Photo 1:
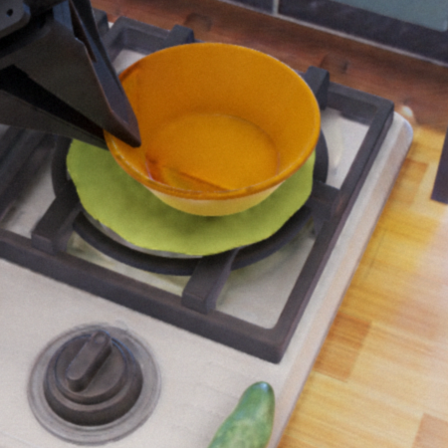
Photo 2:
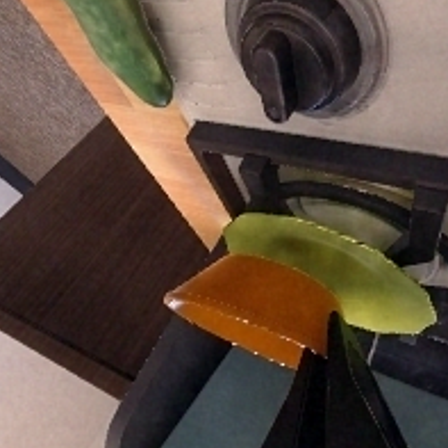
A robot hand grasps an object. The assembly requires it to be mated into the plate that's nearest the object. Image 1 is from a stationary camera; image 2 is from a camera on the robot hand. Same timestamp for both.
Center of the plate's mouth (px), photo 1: [197, 150]
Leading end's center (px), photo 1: [211, 165]
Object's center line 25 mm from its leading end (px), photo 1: [211, 117]
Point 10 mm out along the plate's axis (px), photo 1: [197, 133]
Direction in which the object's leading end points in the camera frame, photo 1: [0.02, 0.68, 0.73]
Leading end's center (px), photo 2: [282, 283]
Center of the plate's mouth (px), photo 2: [322, 283]
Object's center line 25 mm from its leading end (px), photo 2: [259, 340]
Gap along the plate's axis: 11 mm
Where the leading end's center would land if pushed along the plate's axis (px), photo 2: [292, 261]
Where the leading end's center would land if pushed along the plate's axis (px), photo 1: [211, 183]
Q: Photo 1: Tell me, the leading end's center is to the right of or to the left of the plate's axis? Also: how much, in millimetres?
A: Right, 6 mm
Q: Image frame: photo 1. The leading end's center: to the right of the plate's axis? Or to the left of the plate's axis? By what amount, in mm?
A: Right, 6 mm
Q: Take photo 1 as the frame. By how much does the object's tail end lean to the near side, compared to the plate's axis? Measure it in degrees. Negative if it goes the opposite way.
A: -4
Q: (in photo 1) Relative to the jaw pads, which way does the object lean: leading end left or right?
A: Left
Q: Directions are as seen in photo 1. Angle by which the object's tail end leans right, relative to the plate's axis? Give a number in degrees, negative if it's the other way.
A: -1
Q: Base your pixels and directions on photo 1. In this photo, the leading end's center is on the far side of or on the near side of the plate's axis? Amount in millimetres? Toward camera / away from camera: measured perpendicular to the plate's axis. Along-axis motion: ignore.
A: Near side, 17 mm
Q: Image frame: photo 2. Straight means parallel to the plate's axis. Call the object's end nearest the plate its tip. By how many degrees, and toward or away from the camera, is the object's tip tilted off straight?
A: 3 degrees, toward the camera.
